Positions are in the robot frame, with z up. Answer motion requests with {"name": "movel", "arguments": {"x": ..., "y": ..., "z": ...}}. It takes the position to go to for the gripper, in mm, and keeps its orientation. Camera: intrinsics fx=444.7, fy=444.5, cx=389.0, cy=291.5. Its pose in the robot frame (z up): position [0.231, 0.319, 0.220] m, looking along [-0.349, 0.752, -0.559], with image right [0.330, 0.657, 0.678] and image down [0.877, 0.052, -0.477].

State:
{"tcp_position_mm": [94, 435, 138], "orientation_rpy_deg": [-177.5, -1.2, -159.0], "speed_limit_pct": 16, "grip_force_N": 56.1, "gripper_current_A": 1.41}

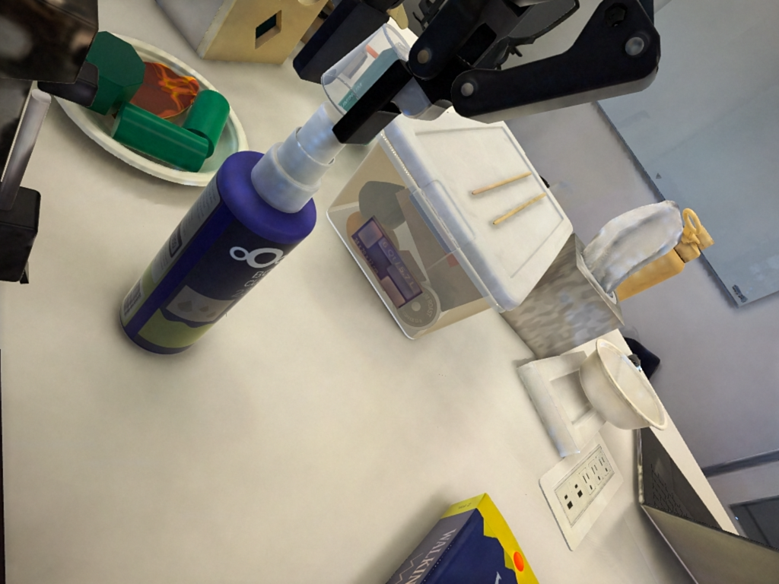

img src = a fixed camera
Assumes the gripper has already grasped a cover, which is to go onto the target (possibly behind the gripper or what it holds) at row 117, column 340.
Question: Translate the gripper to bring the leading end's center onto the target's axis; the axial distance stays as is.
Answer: {"name": "movel", "arguments": {"x": 101, "y": 433, "z": 138}}

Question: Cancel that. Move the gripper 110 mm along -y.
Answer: {"name": "movel", "arguments": {"x": 94, "y": 325, "z": 138}}
